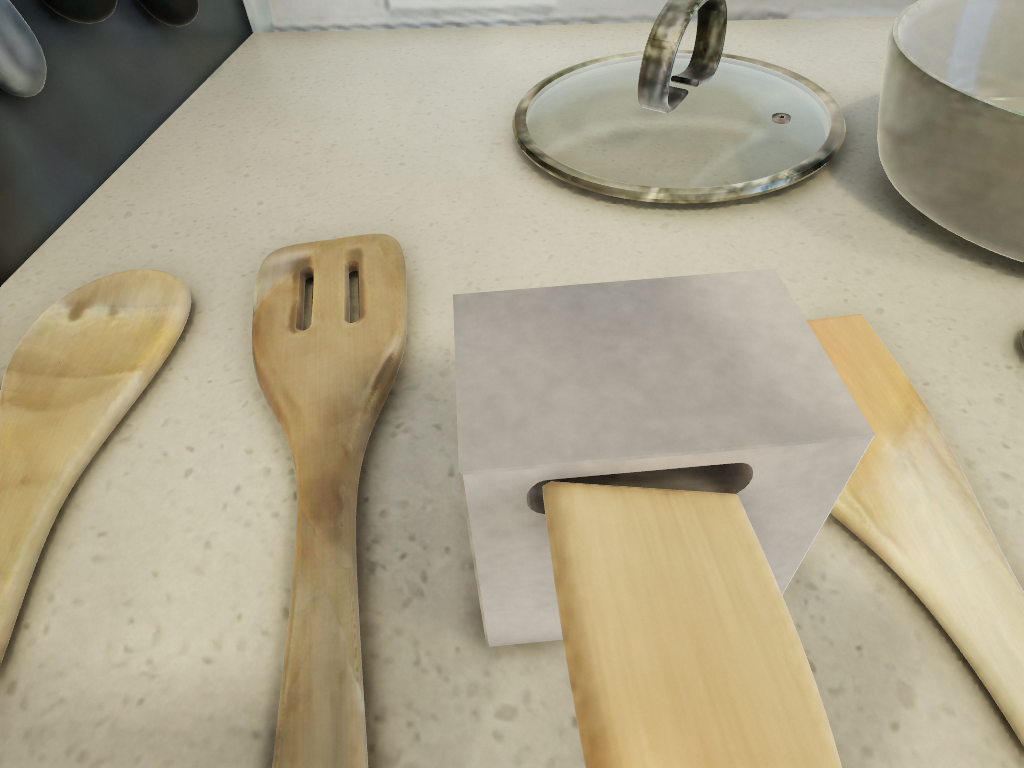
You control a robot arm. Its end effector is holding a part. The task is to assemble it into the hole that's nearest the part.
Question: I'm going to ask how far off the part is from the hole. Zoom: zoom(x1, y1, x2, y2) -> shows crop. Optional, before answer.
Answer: zoom(420, 368, 820, 768)
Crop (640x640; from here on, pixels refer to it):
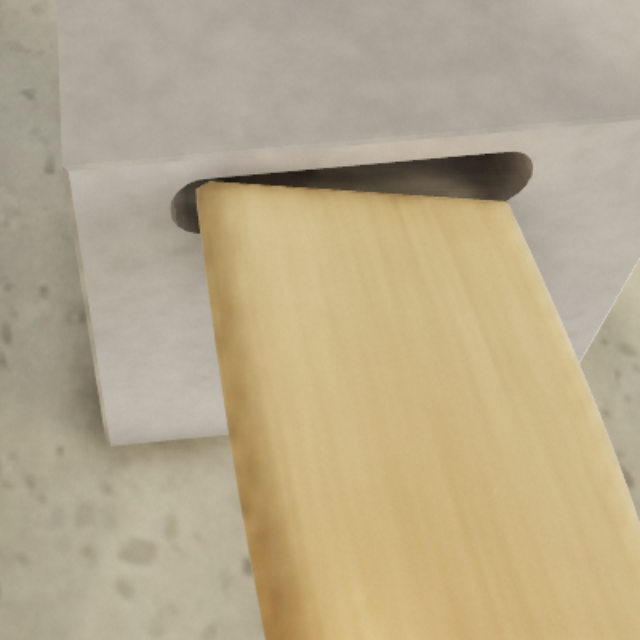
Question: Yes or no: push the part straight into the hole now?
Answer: No. Swing the part's back end 2° left and 8° away from the camera, pivoting on its leading end. Twist it 13° counterclockwise, as seen from its back end. Then push it straight in.
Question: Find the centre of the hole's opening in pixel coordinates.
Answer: (351, 193)
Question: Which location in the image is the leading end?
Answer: (354, 198)
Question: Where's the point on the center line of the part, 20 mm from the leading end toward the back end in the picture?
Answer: (401, 345)
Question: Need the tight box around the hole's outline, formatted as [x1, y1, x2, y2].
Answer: [169, 152, 531, 232]
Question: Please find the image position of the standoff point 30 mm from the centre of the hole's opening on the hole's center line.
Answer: (419, 452)
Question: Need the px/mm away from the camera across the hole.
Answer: 4.7
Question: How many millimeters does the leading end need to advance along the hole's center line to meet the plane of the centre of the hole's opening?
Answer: 1 mm
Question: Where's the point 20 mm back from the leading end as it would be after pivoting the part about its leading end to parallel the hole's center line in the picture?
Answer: (397, 361)
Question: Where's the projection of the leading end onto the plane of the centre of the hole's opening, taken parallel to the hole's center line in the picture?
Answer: (353, 194)
